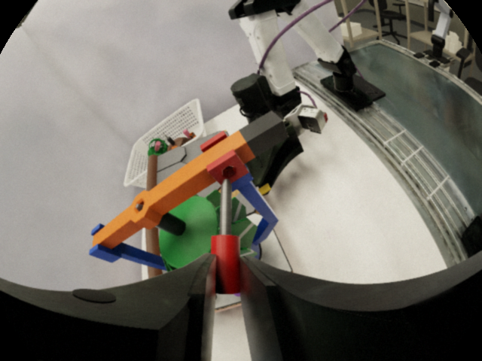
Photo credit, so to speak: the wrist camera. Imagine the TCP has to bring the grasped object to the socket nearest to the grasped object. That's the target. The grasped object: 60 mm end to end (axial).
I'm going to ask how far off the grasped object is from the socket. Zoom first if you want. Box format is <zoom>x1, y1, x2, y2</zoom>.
<zoom>170, 140, 270, 240</zoom>
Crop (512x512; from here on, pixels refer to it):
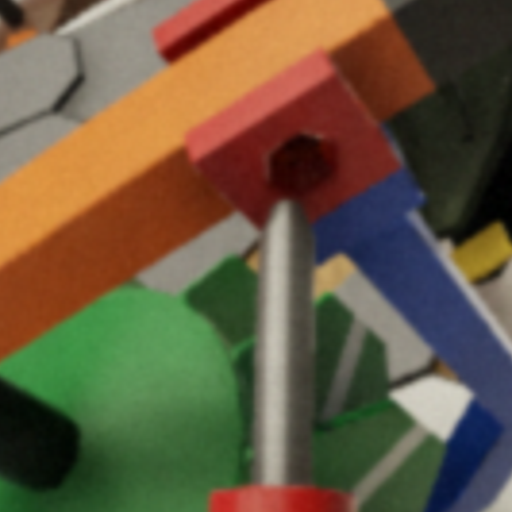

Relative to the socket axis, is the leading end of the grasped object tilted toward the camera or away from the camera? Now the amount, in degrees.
13 degrees toward

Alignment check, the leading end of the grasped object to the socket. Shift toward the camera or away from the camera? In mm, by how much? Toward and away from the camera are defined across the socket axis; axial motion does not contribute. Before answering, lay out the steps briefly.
Leading end at x=288, y=205, socket at x=301, y=165
Gap along the axis ≈ 2.6 mm
Pushed straight in, it lands at x=281, y=189
Its miss has a component of 14.3 px away from the camera
Scale that way ≈ 6.21 px/mm
Offset = 14.3 / 6.21 = 2.3 mm
So: 2.3 mm toward

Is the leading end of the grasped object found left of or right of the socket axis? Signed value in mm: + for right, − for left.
-3.0

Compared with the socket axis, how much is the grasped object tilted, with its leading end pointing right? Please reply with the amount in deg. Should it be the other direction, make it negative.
21

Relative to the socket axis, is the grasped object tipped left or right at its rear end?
left
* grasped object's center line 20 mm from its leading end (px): x=284, y=381
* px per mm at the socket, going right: 9.1
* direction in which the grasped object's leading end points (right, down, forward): [-0.01, -0.90, 0.44]
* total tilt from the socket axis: 25 degrees
